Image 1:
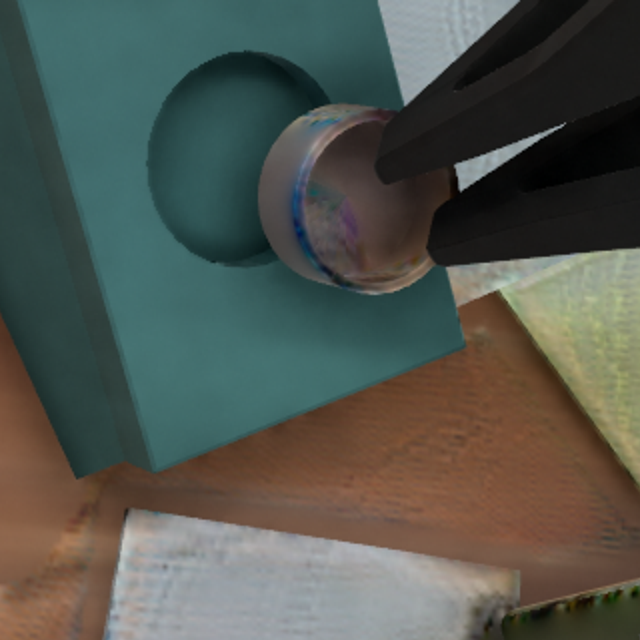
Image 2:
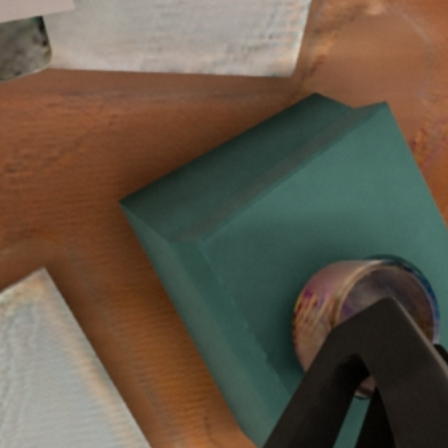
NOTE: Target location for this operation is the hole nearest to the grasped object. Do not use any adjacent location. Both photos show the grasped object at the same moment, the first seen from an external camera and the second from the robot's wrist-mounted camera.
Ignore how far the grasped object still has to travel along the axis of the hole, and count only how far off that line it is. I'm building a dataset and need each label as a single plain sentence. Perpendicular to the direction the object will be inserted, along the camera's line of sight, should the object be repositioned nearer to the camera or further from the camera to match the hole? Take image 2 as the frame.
It should be repositioned further from the camera.

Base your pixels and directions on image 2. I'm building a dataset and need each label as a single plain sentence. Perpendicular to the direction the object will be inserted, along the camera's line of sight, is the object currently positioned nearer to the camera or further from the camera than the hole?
It is positioned nearer to the camera.
